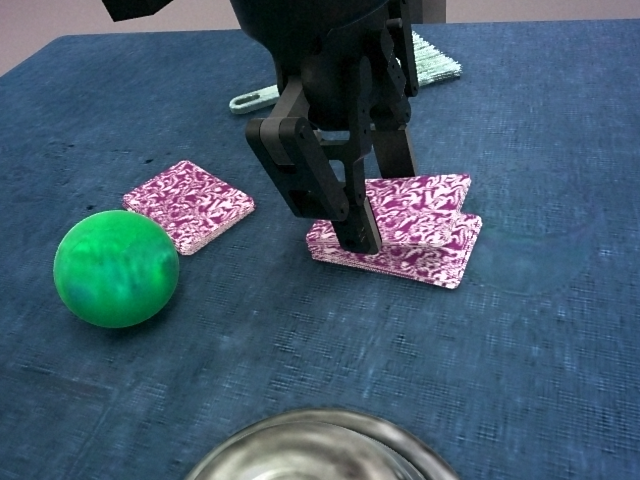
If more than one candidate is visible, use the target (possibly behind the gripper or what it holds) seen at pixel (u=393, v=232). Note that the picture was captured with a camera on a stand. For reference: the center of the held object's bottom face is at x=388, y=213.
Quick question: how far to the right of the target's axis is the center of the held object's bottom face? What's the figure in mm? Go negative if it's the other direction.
-2

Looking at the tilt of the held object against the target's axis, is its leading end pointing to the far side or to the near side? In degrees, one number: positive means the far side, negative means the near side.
-5.3

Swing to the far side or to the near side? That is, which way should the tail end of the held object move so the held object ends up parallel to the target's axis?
near side

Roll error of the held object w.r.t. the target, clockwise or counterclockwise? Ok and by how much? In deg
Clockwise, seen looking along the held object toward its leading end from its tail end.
counterclockwise, 0.3°

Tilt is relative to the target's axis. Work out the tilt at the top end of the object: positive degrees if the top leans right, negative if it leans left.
-13.7°

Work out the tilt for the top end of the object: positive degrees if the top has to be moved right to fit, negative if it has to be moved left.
+13.7°

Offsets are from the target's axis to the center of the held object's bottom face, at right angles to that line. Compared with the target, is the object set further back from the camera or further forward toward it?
Further back

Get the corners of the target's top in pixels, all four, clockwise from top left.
x=343, y=191, x=480, y=215, x=456, y=284, x=306, y=250

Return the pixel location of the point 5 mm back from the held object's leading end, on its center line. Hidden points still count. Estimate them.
x=385, y=206

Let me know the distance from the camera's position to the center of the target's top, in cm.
31.5 cm

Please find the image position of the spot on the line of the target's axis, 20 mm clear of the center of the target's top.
x=391, y=207

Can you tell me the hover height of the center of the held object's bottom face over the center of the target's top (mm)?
11 mm

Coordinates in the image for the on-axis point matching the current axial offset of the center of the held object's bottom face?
x=392, y=219

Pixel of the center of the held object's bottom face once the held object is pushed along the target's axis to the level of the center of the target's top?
x=389, y=227
